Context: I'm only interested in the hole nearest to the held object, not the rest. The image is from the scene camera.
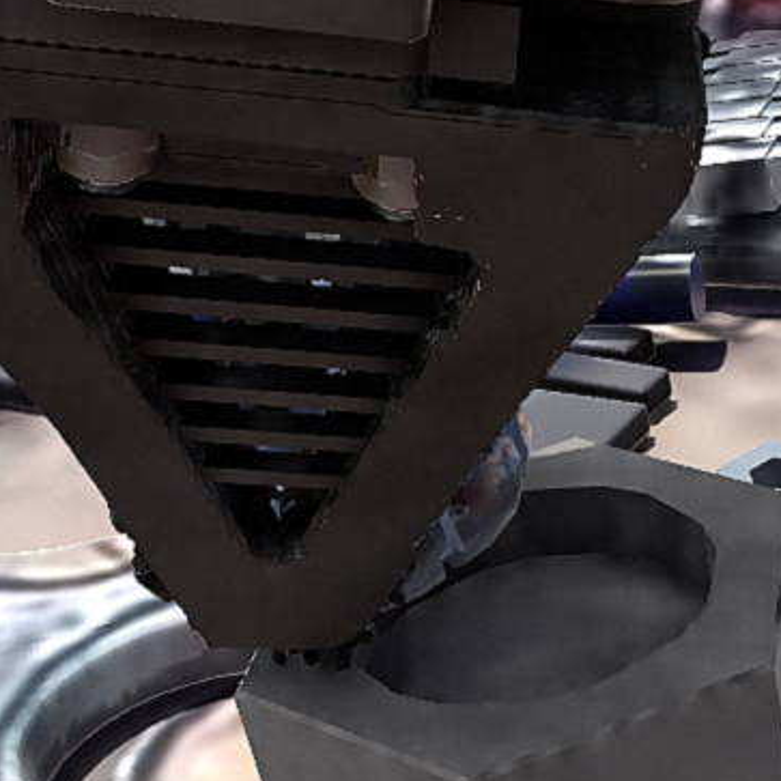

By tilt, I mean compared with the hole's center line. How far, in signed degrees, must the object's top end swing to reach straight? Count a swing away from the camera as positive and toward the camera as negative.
+5°
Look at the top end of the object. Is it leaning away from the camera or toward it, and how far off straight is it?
Toward the camera, 5 degrees
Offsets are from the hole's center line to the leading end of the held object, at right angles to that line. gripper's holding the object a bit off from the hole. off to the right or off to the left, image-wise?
to the left
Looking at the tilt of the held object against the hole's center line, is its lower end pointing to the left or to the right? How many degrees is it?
Right, 9 degrees
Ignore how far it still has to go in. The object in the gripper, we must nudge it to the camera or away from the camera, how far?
To the camera, 12.3 mm.
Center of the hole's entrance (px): (528,586)
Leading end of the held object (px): (373,522)
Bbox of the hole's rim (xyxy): [335, 486, 716, 703]
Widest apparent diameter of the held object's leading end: 337 px
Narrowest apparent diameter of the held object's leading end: 185 px
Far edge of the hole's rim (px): (500,494)
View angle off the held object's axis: 56 degrees
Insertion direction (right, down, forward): [0.11, 0.84, 0.53]
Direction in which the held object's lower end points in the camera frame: [0.24, 0.75, 0.61]
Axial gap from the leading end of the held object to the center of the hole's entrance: 5.1 mm
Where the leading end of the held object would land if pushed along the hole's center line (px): (383,560)
